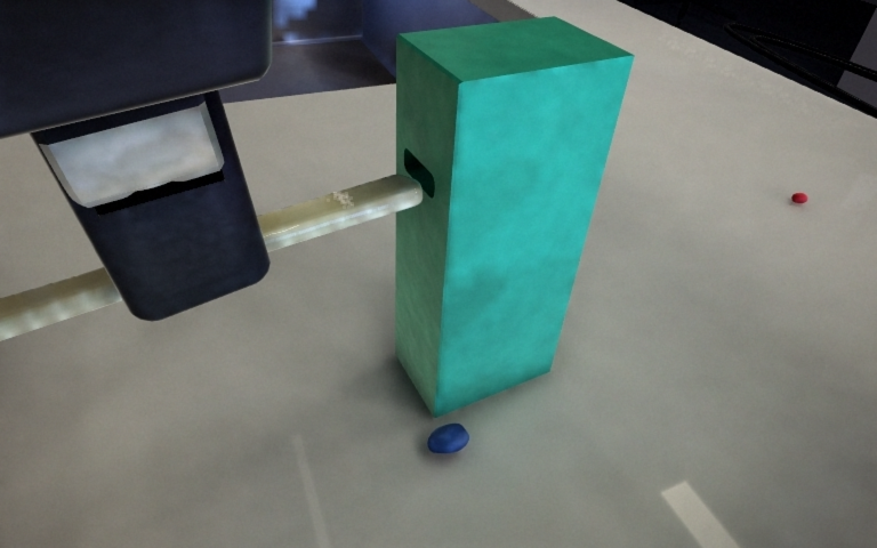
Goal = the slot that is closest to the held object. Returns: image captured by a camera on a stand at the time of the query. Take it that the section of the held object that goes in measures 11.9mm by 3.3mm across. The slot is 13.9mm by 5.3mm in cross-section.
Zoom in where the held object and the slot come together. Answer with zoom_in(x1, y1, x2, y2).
zoom_in(180, 20, 490, 330)
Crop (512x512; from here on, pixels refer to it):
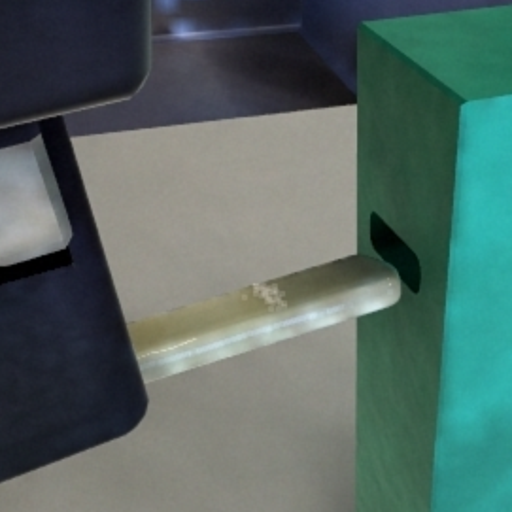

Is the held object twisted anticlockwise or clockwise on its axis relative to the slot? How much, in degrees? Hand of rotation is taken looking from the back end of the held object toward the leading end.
Anticlockwise, 12°

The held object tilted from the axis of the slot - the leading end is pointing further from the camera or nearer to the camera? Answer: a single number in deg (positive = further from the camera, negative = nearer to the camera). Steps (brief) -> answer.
If it were straight, the held object would be seen about 67° from end-on
It's seen about 68° from end-on
Its back end leans 68 - 67 = 1° further from the camera, so its leading end points nearer to the camera
Answer: -1

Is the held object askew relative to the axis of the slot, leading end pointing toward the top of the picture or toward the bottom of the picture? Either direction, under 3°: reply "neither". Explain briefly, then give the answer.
Leading end at [392, 272]
30 mm back along its center line: [145, 348]
If it were straight, that would be at [140, 329]
The difference has a component of 19.9 px toward the bottom of the picture
At about 9.43 px/mm, that's 19.9 / 9.43 = 2.1 mm
Its back end leans asin(2.1 / 30) = 4° that way, so its leading end points toward the top of the picture
Answer: Up

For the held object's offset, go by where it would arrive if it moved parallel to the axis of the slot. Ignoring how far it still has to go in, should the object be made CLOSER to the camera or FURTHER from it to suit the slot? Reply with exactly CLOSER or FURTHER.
FURTHER

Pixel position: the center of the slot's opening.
[394, 251]

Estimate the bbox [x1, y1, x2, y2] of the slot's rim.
[369, 212, 420, 293]

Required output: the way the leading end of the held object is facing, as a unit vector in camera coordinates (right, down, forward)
[0.87, -0.33, 0.36]

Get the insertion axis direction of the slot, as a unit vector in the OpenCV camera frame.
[0.89, -0.26, 0.38]

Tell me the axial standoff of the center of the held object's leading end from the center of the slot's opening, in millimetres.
1.3 mm

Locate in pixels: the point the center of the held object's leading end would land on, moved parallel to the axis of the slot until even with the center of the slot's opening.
[402, 270]
